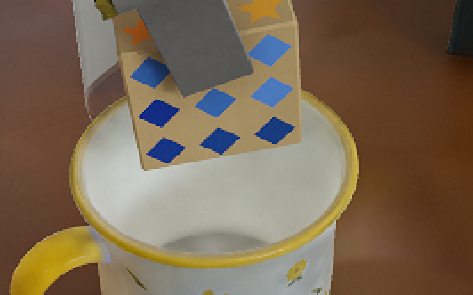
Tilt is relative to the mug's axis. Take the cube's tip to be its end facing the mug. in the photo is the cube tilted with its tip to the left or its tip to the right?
right
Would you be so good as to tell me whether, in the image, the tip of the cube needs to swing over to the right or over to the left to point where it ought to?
It needs to swing 4° over to the left.
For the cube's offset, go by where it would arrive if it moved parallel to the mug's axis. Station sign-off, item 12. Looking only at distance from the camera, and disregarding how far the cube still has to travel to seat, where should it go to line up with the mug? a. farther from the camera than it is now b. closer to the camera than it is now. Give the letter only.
b
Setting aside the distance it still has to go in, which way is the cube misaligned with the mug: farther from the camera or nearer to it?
Farther
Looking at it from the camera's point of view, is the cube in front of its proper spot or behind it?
behind
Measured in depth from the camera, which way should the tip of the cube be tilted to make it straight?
Toward the camera
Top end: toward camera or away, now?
toward
